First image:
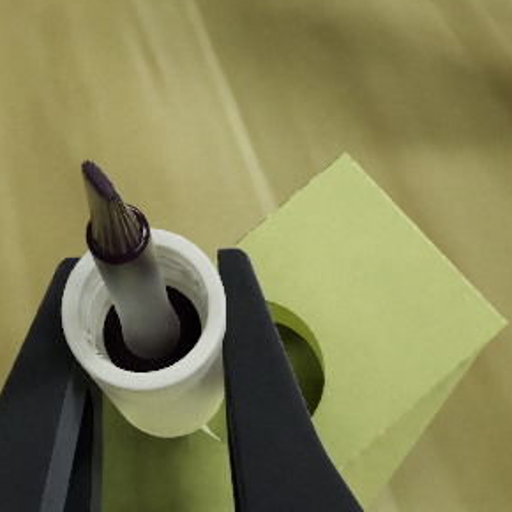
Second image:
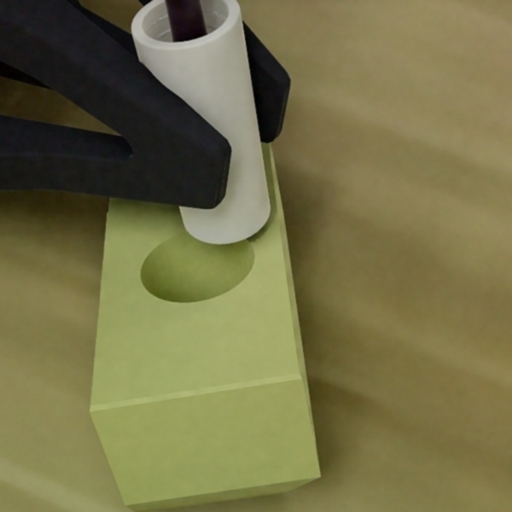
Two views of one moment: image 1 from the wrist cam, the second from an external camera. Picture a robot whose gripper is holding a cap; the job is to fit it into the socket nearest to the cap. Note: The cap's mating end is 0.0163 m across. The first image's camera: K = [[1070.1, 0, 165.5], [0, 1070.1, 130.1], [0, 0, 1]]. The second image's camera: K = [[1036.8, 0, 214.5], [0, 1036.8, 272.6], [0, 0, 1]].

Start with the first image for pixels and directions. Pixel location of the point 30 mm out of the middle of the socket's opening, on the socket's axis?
(234, 342)
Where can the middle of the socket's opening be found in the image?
(250, 371)
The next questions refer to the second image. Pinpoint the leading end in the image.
(226, 214)
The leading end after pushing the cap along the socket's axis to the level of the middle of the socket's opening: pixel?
(229, 227)
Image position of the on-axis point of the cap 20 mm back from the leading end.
(208, 125)
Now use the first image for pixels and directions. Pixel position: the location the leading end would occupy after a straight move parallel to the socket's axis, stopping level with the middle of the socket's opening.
(171, 380)
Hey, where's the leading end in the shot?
(169, 378)
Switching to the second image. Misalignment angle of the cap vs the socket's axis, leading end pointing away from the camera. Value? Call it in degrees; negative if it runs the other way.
6
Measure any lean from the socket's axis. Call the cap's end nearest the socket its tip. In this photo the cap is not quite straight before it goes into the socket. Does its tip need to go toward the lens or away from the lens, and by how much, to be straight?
Toward the lens, 6°
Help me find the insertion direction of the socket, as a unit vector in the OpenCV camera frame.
[0.19, 0.76, 0.62]
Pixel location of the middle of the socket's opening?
(197, 264)
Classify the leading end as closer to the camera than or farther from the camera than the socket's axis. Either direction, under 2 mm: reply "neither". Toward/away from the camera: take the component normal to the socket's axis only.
farther
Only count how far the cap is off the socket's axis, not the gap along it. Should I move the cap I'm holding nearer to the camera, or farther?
I should move it nearer.
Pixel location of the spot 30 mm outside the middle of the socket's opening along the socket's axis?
(159, 116)
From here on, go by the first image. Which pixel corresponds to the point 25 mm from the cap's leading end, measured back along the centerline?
(154, 339)
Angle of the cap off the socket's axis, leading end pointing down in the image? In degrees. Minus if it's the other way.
4
